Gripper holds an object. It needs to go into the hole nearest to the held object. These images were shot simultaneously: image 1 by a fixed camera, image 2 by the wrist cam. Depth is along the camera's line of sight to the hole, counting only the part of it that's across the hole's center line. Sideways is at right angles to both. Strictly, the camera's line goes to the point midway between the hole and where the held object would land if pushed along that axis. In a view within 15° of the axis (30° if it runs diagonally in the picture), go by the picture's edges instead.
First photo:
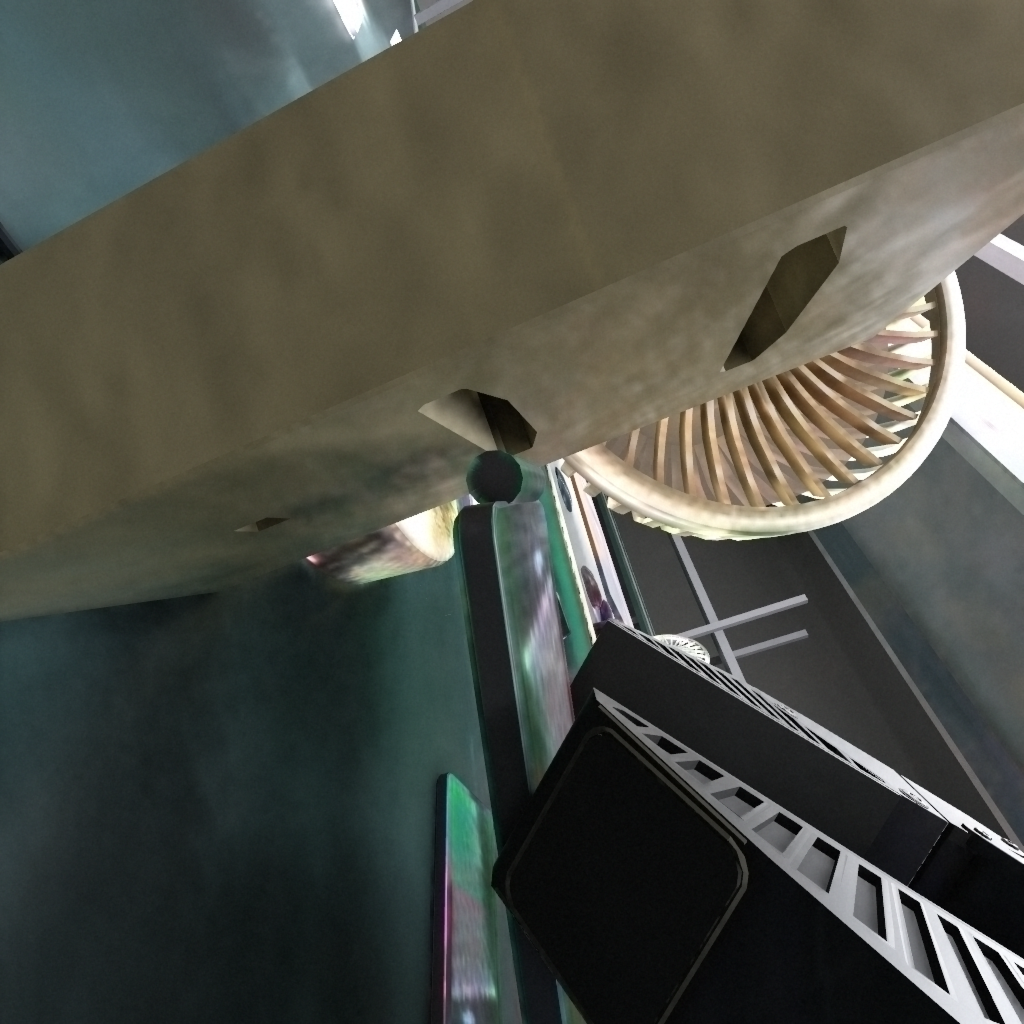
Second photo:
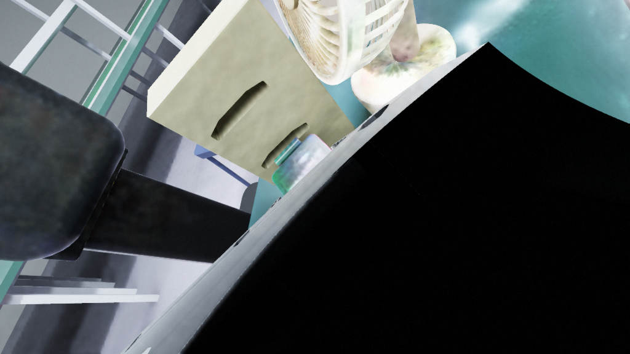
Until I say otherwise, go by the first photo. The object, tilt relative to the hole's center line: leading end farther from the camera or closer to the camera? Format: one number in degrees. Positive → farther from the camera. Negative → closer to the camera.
-6.0

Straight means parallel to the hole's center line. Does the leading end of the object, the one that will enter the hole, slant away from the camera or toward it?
toward
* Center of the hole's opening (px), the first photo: [496, 429]
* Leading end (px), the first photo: [507, 455]
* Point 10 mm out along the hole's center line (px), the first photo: [515, 483]
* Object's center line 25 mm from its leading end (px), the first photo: [528, 599]
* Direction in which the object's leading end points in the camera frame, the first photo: [-0.14, -0.99, 0.00]
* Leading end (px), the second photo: [286, 149]
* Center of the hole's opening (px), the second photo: [284, 145]
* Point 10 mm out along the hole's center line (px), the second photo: [288, 152]
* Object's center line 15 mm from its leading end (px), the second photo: [296, 160]
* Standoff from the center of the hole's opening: 5.0 mm
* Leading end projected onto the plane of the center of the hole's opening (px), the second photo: [284, 145]
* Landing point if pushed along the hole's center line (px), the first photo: [497, 429]

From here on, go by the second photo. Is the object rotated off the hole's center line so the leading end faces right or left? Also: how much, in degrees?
7.3 degrees left
